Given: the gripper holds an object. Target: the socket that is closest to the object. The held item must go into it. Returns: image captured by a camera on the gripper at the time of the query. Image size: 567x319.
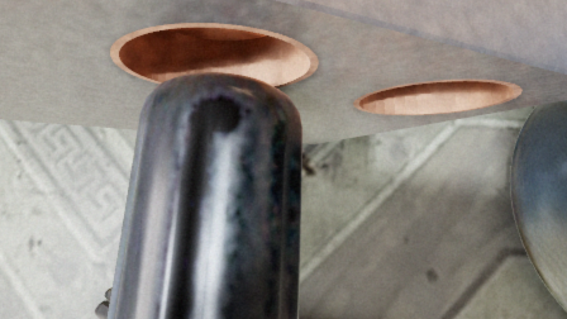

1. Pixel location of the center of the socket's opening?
(216, 66)

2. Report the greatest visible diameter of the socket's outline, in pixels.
191

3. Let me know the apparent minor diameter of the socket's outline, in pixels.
62

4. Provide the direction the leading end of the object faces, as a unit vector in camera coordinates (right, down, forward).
[0.08, -0.95, 0.29]

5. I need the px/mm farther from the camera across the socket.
2.0

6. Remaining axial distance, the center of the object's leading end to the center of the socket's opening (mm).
1.2 mm

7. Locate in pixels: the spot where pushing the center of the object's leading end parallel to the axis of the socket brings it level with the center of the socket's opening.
(226, 82)

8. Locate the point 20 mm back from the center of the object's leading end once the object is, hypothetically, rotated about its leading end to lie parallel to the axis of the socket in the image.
(221, 200)

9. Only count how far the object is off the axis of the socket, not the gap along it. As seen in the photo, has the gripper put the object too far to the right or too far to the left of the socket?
It has put it too far to the right.

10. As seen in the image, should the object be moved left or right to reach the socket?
Left

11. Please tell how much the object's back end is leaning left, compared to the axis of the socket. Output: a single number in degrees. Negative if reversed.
+4

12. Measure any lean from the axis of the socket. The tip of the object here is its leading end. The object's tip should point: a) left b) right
a

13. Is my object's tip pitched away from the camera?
Yes.

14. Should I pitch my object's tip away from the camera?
No.

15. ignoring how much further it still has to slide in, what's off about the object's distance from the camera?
it's too far
